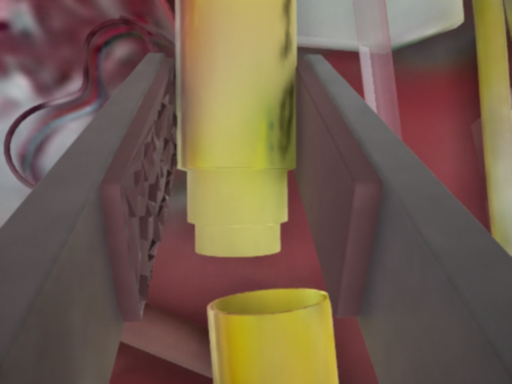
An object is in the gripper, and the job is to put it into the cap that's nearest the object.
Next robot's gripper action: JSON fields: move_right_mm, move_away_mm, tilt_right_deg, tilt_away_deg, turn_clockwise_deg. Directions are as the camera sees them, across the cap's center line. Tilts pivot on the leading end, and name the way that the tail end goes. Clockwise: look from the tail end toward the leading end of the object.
{"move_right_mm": 5.1, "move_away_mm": -2.2, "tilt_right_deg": -5, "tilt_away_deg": 3, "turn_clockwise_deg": 0}
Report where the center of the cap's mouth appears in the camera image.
(268, 300)
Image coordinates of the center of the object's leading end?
(238, 250)
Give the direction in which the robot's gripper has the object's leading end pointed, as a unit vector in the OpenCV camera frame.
[0.01, 1.00, 0.02]
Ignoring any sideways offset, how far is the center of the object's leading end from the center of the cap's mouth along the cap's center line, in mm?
10 mm
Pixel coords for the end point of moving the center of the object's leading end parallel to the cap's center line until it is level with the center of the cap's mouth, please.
(242, 300)
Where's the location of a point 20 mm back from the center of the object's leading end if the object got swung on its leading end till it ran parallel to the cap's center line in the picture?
(229, 151)
